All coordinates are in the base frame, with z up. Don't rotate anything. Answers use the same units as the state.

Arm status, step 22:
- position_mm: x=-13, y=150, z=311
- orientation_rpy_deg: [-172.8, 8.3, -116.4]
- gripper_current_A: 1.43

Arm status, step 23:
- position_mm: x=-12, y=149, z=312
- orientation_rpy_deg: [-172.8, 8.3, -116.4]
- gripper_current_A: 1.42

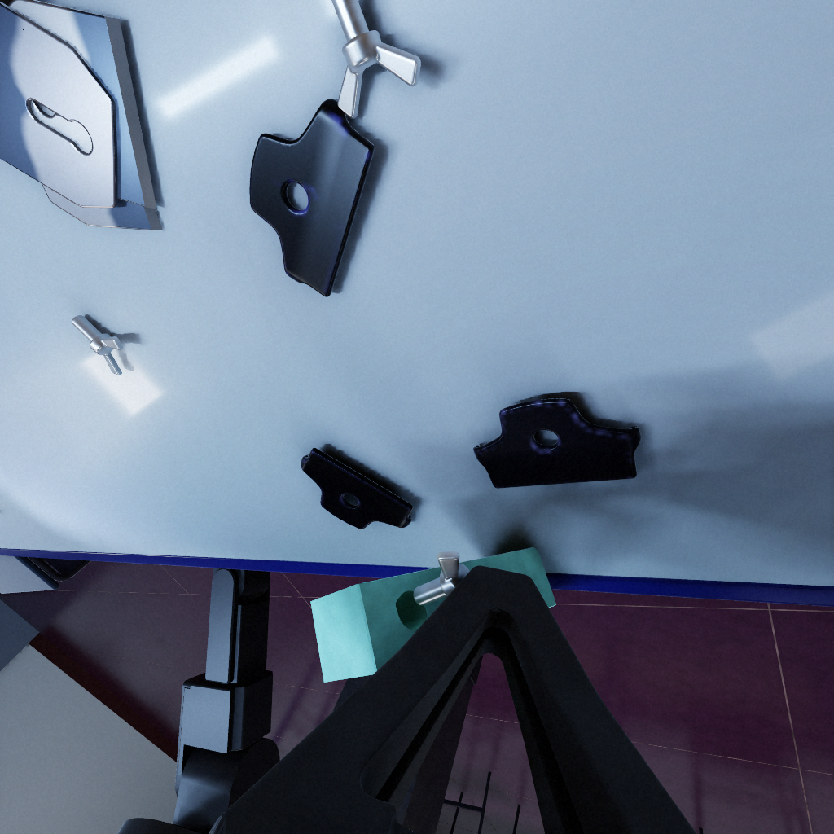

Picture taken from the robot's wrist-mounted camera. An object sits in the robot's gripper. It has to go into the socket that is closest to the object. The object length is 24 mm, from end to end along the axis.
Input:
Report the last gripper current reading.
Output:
1.42 A
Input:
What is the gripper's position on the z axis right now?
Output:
312
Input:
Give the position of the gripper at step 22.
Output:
x=-13, y=150, z=311
